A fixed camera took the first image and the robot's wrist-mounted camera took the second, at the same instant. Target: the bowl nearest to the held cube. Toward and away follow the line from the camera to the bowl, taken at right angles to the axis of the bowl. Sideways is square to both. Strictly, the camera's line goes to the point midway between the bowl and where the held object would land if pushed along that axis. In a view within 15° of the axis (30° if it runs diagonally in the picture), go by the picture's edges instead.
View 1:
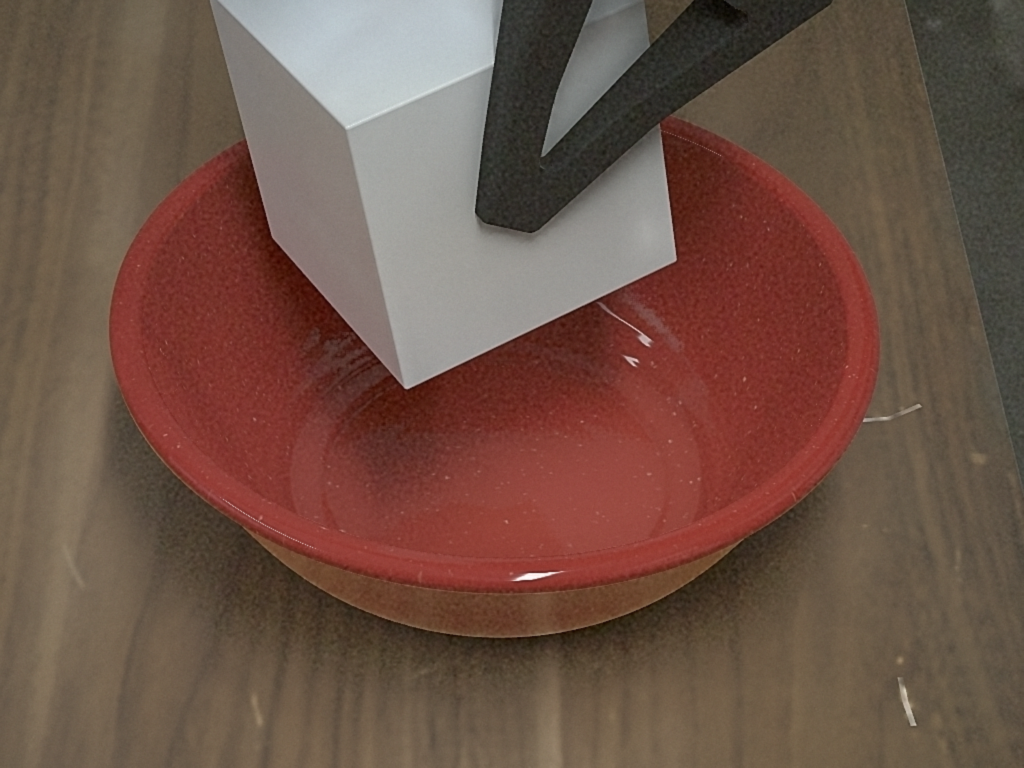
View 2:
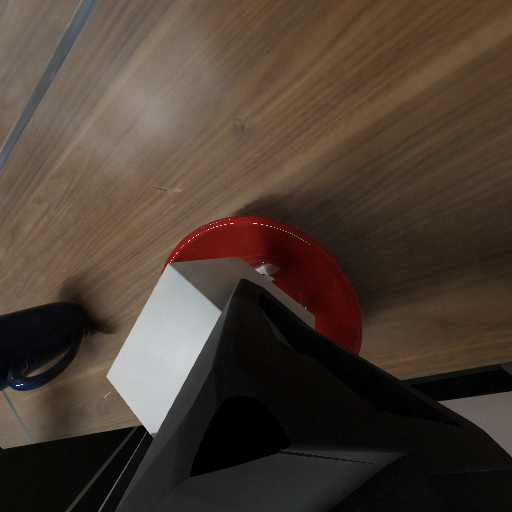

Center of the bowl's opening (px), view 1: [496, 303]
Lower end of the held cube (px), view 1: [469, 249]
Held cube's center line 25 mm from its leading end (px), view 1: [451, 156]
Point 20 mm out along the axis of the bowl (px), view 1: [496, 231]
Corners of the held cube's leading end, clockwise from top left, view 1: [271, 238], [525, 124], [678, 262], [406, 391]
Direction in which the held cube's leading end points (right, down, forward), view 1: [0.14, 0.75, 0.65]
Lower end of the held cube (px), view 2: [248, 319]
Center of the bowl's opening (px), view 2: [244, 325]
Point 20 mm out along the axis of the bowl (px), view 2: [234, 341]
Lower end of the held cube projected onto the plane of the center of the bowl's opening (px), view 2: [251, 314]
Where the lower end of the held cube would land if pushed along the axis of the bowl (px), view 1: [469, 274]
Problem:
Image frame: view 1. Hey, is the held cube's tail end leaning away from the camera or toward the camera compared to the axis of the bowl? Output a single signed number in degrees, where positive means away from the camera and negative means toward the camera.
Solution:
2
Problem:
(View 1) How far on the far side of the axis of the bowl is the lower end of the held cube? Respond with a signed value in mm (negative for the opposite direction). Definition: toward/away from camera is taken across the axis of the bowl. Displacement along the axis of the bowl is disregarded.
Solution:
10.0
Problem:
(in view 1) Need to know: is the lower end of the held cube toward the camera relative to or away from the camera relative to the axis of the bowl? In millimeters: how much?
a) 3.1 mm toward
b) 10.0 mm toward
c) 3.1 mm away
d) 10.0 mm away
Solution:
d
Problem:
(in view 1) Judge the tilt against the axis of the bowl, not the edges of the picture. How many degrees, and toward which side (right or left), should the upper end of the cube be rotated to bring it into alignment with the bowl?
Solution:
8° to the right
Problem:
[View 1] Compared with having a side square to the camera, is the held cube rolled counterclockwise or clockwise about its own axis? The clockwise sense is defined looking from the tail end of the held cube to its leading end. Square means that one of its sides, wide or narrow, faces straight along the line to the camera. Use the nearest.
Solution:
Counterclockwise
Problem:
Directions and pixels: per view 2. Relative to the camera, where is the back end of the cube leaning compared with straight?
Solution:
Toward the camera
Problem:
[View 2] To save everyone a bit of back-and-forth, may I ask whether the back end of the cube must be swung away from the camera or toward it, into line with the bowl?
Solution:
Away
